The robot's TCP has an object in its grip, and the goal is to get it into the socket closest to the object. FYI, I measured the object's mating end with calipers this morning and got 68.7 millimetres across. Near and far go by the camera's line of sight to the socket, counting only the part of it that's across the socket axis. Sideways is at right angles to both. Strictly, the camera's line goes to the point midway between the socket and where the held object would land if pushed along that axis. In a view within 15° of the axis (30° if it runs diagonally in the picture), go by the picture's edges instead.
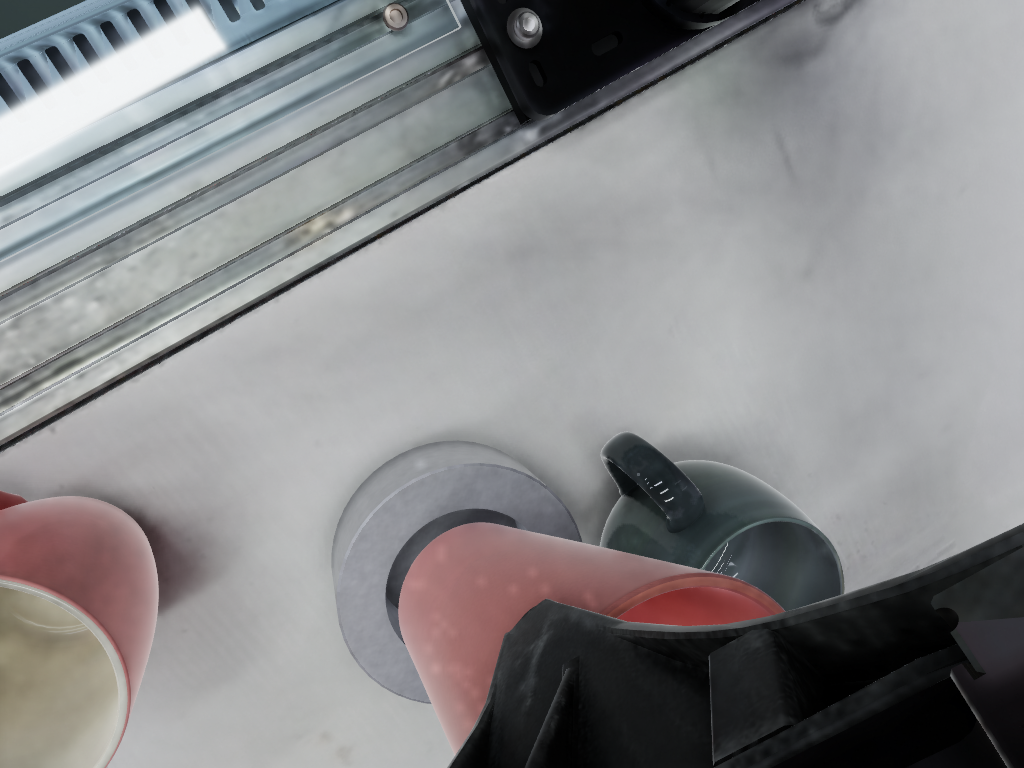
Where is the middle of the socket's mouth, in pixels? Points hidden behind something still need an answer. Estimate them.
(468, 587)
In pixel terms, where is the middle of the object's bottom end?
(472, 598)
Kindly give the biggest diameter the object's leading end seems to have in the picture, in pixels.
159 px
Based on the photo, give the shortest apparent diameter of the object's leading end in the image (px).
135 px
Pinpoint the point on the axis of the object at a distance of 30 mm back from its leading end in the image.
(503, 623)
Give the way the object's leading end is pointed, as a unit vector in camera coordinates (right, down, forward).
[-0.42, -0.02, 0.91]
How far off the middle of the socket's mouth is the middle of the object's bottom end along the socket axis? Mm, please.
25.5 mm
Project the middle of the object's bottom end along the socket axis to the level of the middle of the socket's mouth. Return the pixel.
(457, 571)
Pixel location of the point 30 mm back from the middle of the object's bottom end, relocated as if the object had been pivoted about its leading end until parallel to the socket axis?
(492, 636)
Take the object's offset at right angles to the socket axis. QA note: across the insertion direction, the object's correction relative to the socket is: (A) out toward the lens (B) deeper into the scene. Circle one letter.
B
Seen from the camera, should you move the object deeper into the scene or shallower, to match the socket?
Deeper
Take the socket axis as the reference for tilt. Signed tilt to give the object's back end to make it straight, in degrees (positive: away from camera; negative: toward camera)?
+4°
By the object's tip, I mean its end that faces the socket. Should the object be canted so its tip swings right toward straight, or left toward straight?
Right
